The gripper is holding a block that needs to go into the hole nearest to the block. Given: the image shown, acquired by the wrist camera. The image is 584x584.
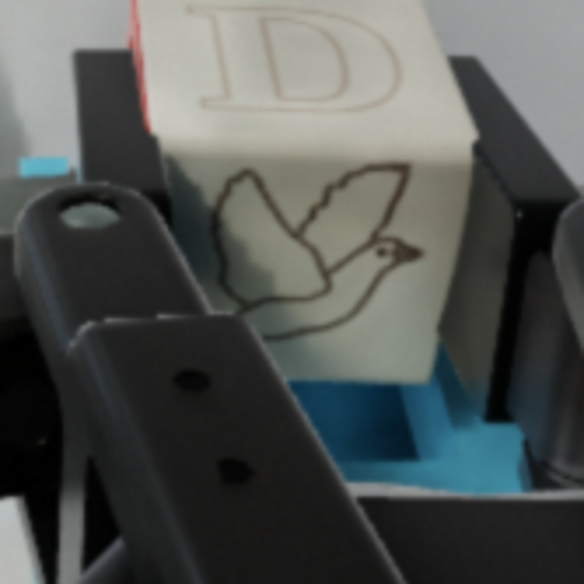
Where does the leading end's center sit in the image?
[260, 292]
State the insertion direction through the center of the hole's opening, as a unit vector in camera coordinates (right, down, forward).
[0.03, 0.76, 0.65]
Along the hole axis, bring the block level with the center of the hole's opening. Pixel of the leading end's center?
[254, 344]
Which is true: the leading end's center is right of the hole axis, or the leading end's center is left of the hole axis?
Left
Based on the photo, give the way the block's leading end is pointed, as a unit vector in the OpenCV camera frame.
[-0.02, 0.84, 0.54]
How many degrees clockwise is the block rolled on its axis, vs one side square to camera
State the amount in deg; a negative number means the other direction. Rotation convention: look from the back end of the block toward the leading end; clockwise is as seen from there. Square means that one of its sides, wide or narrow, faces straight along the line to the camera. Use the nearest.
-12
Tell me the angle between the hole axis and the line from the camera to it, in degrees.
41°
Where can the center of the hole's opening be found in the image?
[282, 349]
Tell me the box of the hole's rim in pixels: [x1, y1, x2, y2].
[126, 244, 461, 470]
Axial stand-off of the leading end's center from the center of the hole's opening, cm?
0.85 cm
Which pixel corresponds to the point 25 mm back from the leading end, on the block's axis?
[289, 98]
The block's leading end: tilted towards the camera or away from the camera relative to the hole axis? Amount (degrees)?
Towards, 8°
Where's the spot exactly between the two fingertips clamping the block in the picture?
[265, 140]
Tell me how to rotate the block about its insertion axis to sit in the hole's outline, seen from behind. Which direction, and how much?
Counterclockwise, 3 degrees
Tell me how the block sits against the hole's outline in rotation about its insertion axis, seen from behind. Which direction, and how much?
Clockwise, 3 degrees
